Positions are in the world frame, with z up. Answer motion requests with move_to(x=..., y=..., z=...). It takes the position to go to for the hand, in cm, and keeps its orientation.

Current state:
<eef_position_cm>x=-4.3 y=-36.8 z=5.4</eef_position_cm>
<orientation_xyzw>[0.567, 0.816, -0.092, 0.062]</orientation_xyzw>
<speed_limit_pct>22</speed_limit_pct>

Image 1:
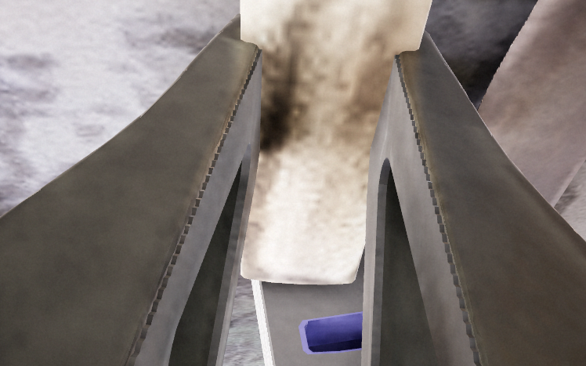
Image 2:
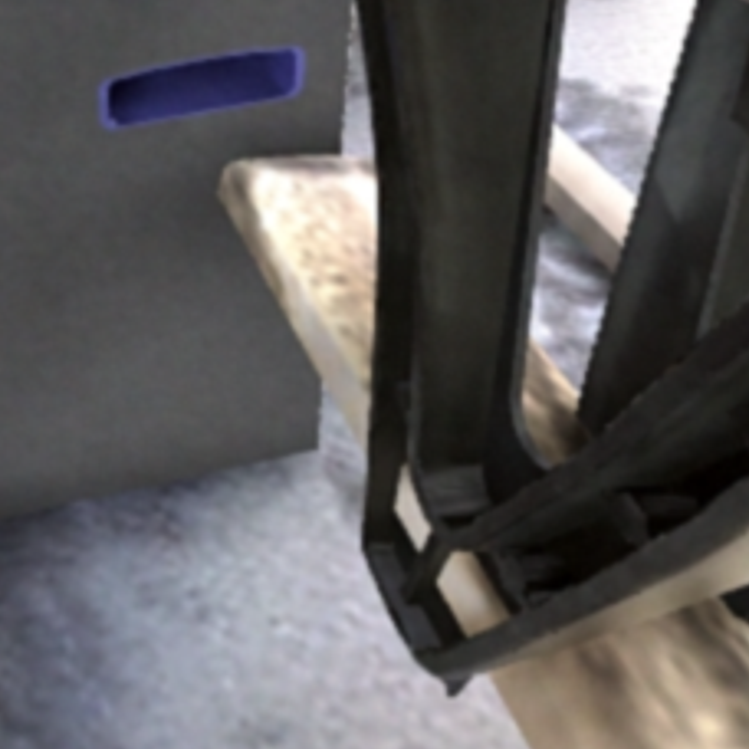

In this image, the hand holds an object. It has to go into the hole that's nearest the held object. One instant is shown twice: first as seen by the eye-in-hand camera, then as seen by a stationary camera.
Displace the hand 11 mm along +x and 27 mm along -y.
move_to(x=-3.2, y=-39.5, z=5.4)
